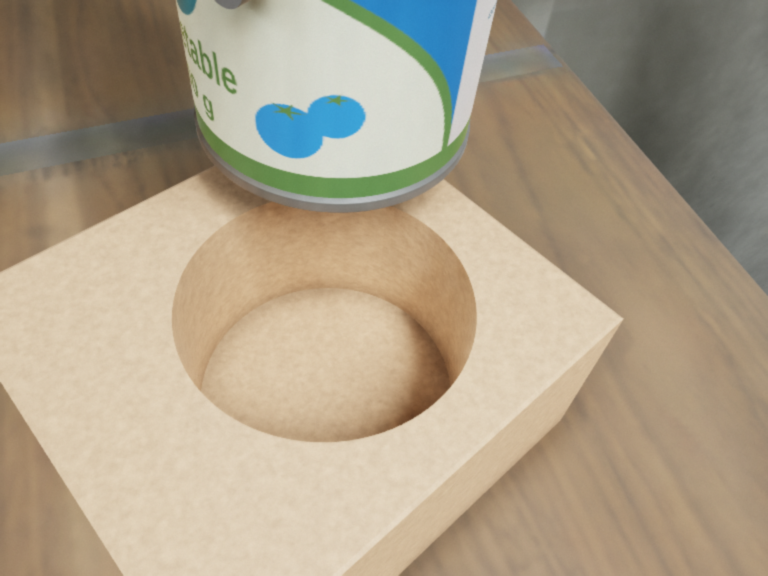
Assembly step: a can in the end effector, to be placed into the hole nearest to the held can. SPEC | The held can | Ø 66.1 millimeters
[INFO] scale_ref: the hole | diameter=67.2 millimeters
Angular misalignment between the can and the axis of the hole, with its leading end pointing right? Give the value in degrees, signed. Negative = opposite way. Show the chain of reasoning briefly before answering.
Leading end at [334, 114]
20 mm back along its center line: [336, 41]
If it were straight, that would be at [334, 41]
The difference has a component of 1.5 px right
At about 4.55 px/mm, that's 1.5 / 4.55 = 0.3 mm
Its rear end leans asin(0.3 / 20) = 1° that way, so its leading end points left
So: -1

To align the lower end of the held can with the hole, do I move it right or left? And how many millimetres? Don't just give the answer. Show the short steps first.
Leading end at [334, 114], hole at [327, 301]
Gap along the axis ≈ 16.1 mm
Pushed straight in, it lands at [334, 164]
Its miss has a component of 7.0 px right
Scale that way ≈ 4.11 px/mm
Offset = 7.0 / 4.11 = 1.7 mm
So: Left, 1.7 mm

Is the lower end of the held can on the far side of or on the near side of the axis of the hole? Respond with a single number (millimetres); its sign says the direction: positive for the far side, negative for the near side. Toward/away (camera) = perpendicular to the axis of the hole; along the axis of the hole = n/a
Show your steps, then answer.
Leading end at [334, 114], hole at [327, 301]
Gap along the axis ≈ 16.1 mm
Pushed straight in, it lands at [334, 164]
Its miss has a component of 135.8 px to the far side
Scale that way ≈ 3.04 px/mm
Offset = 135.8 / 3.04 = 44.7 mm
So: 44.7
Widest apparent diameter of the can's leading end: 272 px
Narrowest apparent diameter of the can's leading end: 176 px
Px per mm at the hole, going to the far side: 3.6
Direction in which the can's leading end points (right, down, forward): [-0.08, 0.60, 0.80]
